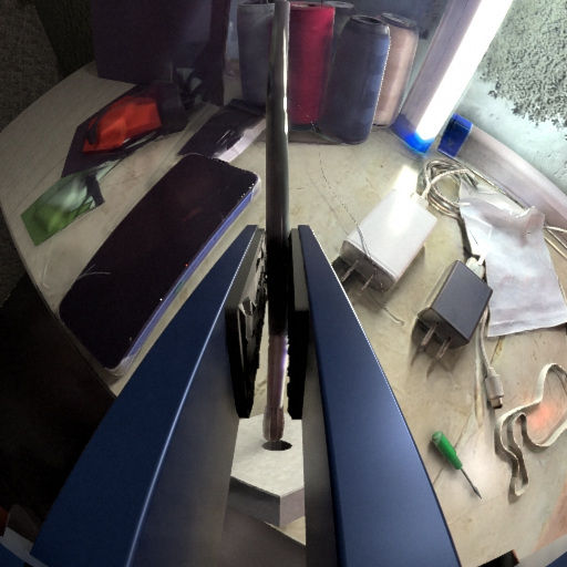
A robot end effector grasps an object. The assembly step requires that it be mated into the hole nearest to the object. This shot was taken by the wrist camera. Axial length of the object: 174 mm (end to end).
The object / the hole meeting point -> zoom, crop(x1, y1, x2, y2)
crop(210, 350, 330, 470)
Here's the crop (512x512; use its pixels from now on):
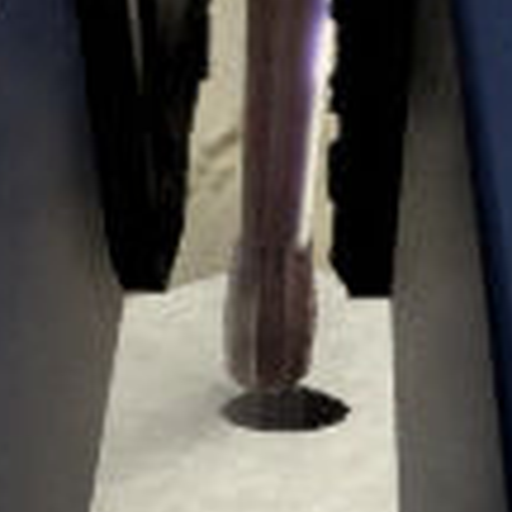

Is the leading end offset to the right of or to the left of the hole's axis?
Left

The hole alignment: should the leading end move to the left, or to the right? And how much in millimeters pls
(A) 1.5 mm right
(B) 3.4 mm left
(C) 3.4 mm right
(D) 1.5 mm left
A
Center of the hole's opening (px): (284, 408)
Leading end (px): (267, 386)
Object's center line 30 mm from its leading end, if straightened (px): (268, 95)
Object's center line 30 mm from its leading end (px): (270, 103)
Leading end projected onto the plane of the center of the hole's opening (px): (267, 394)

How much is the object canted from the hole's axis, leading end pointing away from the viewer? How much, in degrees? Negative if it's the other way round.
+3

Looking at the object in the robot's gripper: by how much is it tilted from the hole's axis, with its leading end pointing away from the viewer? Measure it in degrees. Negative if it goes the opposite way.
+3
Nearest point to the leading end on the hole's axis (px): (284, 400)
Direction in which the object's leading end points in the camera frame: [-0.02, 0.99, 0.15]
